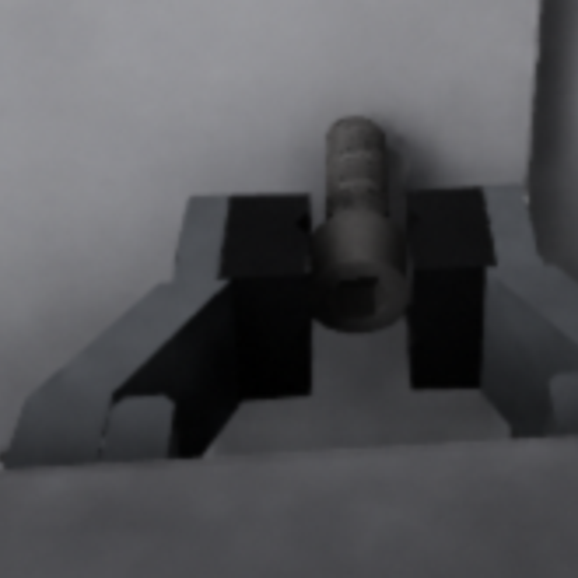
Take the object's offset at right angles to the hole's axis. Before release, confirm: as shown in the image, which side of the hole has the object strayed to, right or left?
Left
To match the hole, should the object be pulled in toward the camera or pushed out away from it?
Pushed out
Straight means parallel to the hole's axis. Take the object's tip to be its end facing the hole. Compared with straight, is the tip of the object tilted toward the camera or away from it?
The tip is tilted 6.0° toward the camera.
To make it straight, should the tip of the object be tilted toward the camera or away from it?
The tip should be tilted 6.0° away from the camera.
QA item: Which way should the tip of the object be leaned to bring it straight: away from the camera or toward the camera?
The tip should be leaned 6.0° away from the camera.
